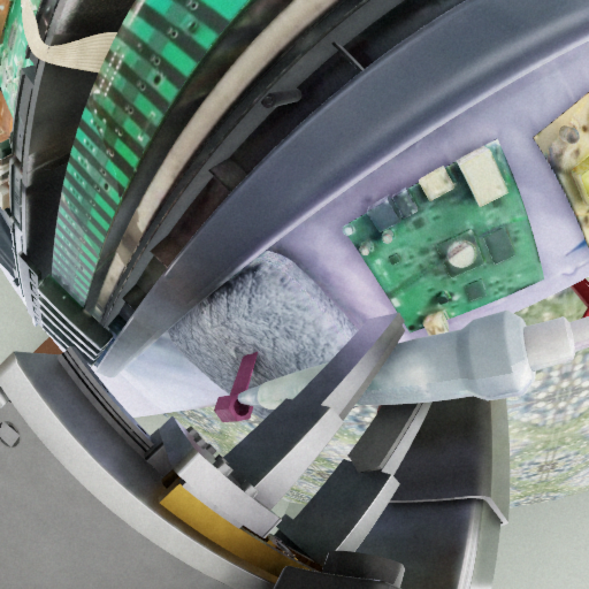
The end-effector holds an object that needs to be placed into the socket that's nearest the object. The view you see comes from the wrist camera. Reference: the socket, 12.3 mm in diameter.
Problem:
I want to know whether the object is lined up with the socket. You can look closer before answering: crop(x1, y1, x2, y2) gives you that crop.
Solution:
crop(190, 330, 310, 450)
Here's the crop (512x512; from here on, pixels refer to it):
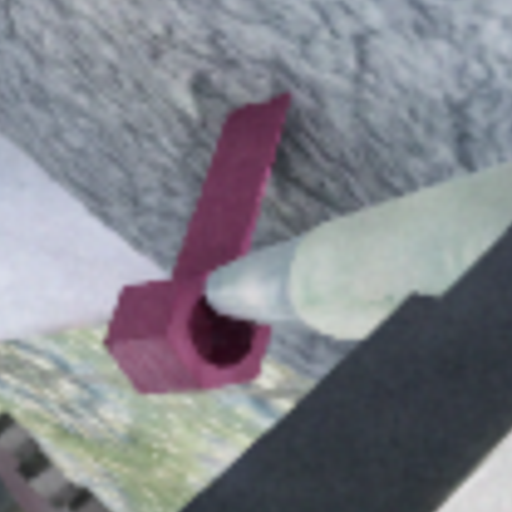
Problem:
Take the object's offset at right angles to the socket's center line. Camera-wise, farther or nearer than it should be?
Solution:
Farther
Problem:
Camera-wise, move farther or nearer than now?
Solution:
Nearer
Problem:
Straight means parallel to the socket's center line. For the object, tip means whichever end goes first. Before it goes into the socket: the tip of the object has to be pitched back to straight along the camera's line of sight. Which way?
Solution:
Toward the lens
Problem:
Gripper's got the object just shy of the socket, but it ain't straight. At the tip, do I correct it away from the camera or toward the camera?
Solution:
Toward
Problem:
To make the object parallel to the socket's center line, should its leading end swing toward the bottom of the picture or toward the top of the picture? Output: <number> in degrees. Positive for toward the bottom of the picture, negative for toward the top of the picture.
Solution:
3
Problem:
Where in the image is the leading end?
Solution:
[227, 290]
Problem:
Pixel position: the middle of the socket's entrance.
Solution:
[222, 328]
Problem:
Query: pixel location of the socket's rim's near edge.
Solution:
[189, 334]
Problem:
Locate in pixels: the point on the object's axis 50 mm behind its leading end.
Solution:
[409, 277]
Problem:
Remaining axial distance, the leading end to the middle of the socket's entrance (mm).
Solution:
1 mm
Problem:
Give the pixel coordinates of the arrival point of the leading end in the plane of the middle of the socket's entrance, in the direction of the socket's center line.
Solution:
[224, 291]
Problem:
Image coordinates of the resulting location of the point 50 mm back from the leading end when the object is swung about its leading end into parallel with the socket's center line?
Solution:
[451, 247]
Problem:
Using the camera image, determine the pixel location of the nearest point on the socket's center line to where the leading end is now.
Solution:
[224, 328]
